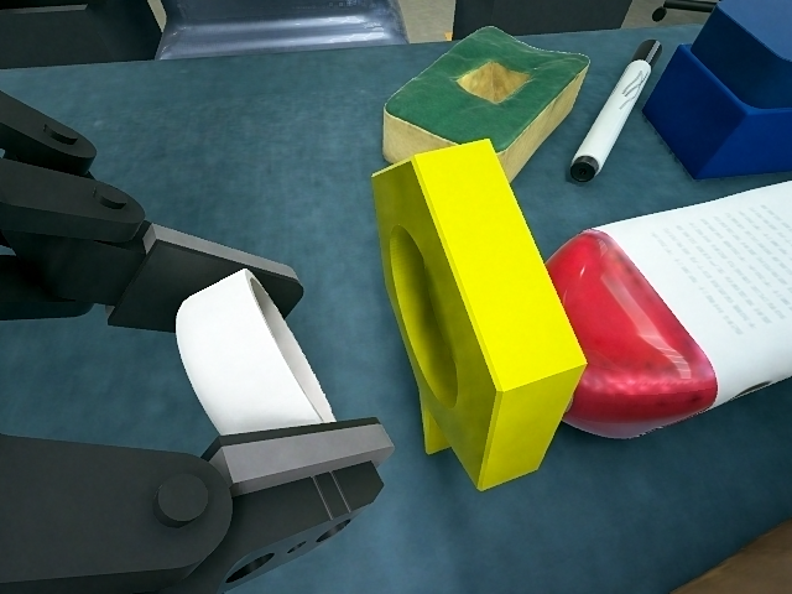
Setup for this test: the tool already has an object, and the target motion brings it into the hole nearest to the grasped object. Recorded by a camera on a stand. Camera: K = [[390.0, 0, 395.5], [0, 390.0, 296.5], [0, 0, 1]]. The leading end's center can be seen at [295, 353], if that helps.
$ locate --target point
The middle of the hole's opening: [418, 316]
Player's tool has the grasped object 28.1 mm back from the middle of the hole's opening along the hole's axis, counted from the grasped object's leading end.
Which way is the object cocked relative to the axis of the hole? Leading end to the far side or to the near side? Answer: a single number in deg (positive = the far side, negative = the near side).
1

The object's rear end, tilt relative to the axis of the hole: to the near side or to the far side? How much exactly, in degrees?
Near side, 1 degree

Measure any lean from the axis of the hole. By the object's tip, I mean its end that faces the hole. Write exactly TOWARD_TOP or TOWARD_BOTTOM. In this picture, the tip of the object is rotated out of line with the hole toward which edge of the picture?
TOWARD_TOP
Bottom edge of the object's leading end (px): [341, 438]
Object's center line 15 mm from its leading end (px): [229, 390]
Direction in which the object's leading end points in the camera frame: [0.86, -0.47, 0.19]
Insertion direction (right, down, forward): [0.95, -0.27, 0.17]
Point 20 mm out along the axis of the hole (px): [332, 342]
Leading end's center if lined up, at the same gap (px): [295, 353]
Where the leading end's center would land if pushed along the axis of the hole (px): [418, 317]
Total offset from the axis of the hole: 0.0001 m
